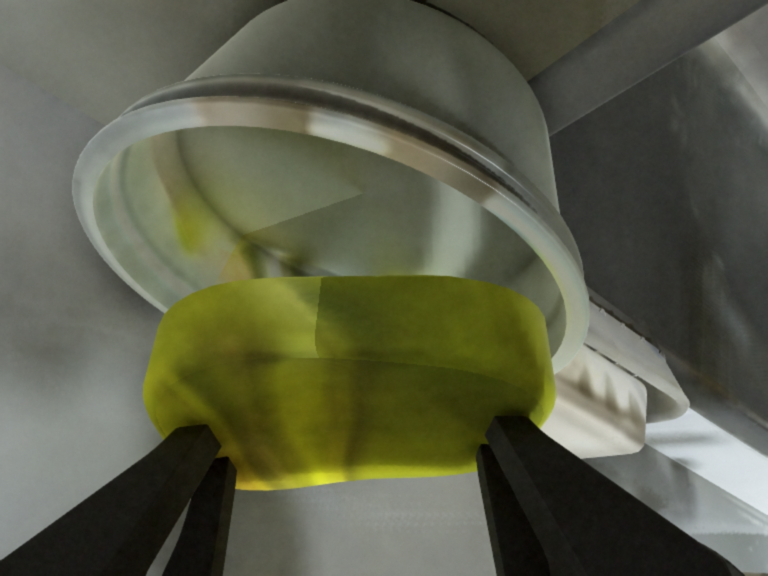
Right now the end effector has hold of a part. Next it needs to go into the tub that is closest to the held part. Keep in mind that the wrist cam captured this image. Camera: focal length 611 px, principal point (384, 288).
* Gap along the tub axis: 17.4 mm

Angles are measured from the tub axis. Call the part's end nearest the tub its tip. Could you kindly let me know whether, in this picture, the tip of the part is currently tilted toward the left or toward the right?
The tip is tilted toward the left.

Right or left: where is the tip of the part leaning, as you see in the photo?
left
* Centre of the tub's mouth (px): (328, 297)

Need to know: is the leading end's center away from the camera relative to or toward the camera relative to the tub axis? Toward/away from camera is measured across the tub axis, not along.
Toward

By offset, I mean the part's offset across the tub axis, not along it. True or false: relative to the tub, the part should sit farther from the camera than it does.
True
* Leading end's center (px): (353, 364)
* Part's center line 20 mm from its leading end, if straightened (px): (331, 444)
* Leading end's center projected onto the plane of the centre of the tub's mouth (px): (369, 303)

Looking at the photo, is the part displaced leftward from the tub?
No

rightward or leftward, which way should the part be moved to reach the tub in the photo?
leftward
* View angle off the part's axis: 63.7°
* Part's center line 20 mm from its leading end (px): (355, 445)

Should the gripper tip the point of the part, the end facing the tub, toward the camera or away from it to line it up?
Toward the camera
